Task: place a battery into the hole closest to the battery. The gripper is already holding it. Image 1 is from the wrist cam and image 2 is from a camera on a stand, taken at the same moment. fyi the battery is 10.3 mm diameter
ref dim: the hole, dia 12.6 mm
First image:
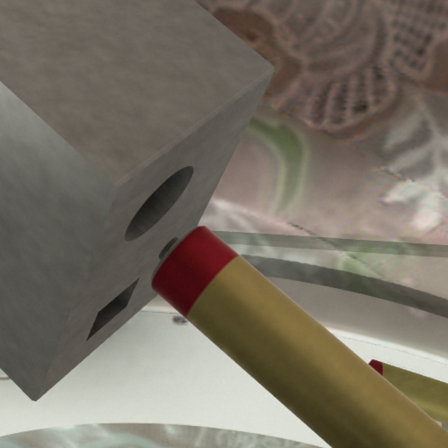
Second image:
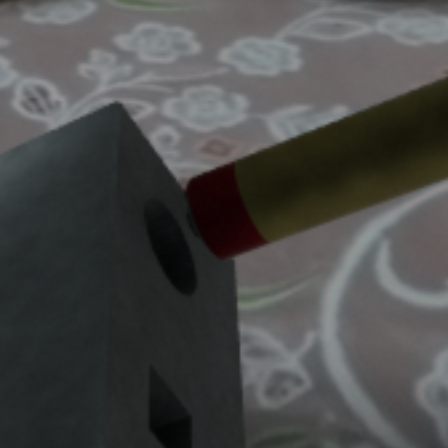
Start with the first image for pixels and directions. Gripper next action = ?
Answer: Move the battery 3.4 mm up in the image. Then slide it straight in.
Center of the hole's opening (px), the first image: (159, 203)
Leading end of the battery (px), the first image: (167, 247)
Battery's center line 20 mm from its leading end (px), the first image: (289, 353)
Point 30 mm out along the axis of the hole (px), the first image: (338, 365)
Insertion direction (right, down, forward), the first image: [-0.74, -0.63, 0.25]
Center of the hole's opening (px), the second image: (170, 246)
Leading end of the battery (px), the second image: (193, 224)
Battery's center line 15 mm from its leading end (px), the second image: (314, 178)
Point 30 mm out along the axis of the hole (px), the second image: (410, 151)
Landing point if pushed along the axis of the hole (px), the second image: (158, 238)
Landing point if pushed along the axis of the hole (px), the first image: (141, 223)
